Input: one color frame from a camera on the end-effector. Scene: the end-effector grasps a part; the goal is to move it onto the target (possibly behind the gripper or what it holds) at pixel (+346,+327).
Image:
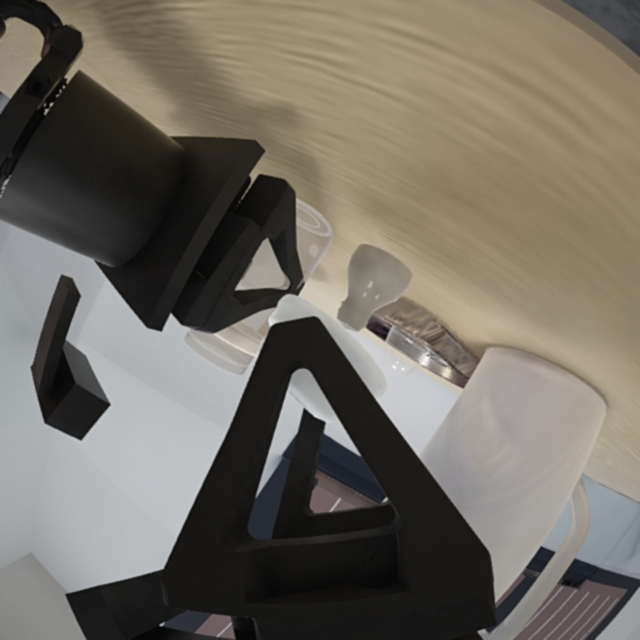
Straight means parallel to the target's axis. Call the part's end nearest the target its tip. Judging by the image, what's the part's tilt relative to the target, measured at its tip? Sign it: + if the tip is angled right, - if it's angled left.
11°

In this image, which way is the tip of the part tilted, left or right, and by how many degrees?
Right, 11 degrees

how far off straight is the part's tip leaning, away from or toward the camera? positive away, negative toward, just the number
+14°
